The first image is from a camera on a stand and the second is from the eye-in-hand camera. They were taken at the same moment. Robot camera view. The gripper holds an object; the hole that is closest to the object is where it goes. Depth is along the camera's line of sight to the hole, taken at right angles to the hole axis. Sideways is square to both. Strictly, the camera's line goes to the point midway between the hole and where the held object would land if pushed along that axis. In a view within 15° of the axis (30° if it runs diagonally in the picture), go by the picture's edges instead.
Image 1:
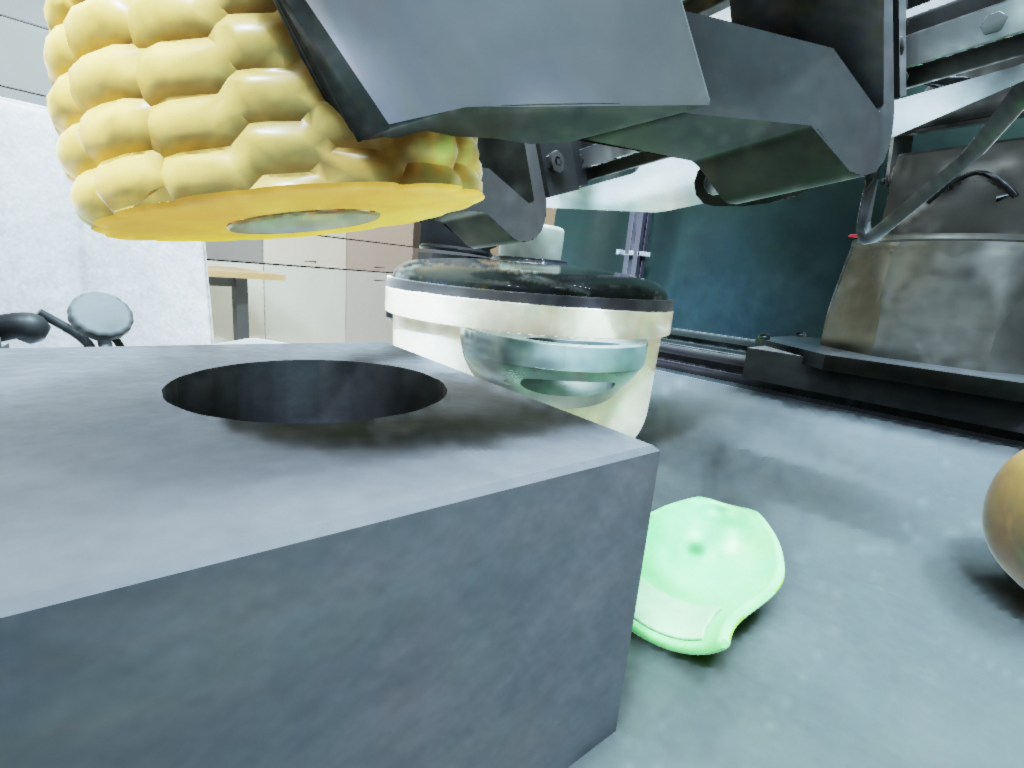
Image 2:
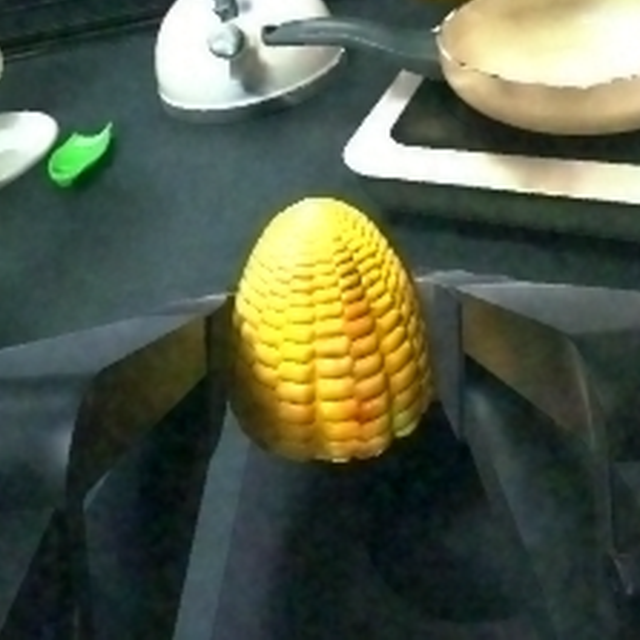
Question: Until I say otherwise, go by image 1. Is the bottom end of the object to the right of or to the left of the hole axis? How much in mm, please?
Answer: 0.8 mm left

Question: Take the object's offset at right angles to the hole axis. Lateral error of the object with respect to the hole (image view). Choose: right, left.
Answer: Left

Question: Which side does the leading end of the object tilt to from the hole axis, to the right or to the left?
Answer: Right

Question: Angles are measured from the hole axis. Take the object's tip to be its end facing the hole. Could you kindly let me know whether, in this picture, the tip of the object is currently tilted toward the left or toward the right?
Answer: The tip is tilted toward the right.

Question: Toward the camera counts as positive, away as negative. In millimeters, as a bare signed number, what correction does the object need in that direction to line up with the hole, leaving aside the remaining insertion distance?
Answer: -23.0

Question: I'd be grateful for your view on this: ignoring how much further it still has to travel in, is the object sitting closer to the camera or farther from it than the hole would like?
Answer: closer
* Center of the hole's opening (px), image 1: (318, 384)
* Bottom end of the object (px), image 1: (310, 223)
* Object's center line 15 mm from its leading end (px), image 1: (279, 72)
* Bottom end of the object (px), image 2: (331, 382)
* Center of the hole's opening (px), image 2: (462, 493)
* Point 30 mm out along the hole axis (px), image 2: (443, 385)
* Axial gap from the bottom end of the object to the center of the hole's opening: 23.9 mm
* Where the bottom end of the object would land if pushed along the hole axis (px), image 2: (353, 463)
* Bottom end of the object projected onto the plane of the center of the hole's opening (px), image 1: (312, 428)
